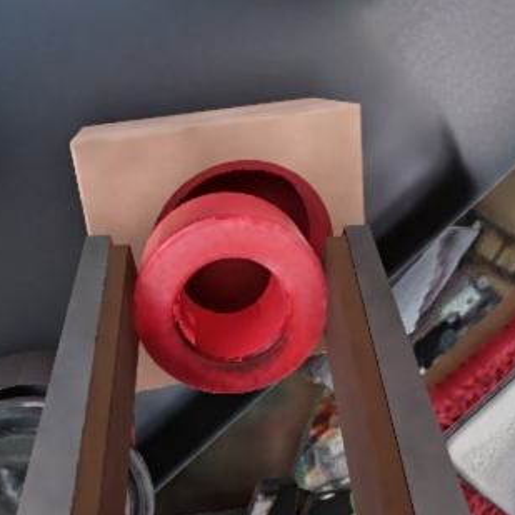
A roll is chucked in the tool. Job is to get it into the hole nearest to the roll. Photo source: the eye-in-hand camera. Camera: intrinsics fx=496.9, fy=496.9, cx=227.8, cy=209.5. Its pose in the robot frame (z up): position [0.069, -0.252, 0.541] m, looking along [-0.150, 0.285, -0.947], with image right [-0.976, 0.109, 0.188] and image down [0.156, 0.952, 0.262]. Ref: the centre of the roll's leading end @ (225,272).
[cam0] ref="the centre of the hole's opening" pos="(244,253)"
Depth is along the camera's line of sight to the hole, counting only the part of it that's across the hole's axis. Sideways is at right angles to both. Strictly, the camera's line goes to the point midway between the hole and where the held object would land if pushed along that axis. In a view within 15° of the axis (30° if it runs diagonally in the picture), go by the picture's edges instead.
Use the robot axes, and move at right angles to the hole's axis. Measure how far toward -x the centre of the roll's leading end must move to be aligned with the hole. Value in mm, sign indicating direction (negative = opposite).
5.1
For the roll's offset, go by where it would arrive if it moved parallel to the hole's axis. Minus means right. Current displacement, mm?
4.9 mm
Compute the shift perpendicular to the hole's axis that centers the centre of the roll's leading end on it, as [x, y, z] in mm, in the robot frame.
[-5.1, -0.2, 0.0]
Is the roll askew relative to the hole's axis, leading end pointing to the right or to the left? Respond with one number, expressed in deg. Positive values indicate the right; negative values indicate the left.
6
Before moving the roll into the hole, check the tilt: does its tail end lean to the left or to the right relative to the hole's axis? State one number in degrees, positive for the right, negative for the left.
-6
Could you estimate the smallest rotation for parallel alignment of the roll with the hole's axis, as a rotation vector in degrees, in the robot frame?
[0, -7, 0]
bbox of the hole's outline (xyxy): [158, 169, 324, 330]
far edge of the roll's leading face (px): (262,337)
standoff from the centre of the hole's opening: 7.0 mm
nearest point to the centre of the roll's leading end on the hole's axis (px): (252,266)
